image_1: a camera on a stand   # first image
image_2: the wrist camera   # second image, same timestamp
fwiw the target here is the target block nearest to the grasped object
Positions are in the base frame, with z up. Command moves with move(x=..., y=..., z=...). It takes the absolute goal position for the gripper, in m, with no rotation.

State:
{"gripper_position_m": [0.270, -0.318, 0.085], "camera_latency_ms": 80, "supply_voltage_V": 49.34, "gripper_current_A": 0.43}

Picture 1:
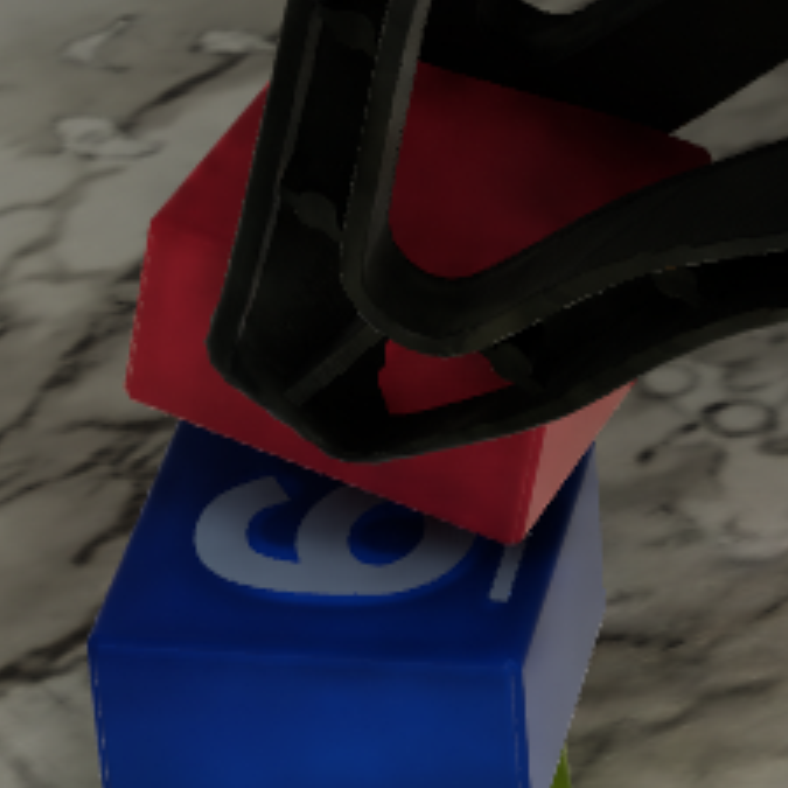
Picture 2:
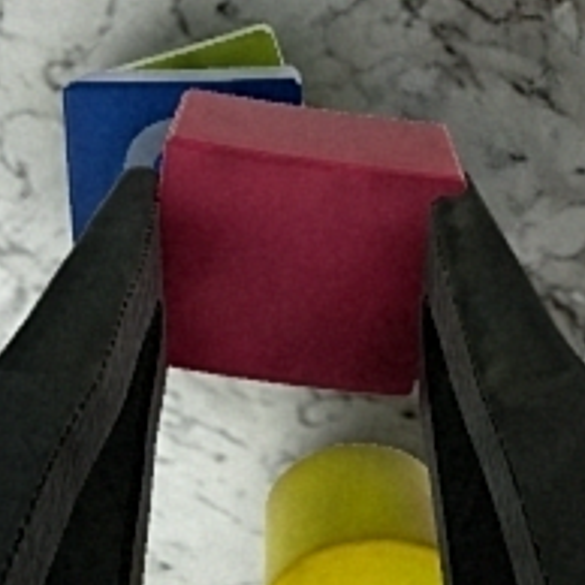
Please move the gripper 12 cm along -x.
move(x=0.150, y=-0.318, z=0.085)

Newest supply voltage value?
49.34 V
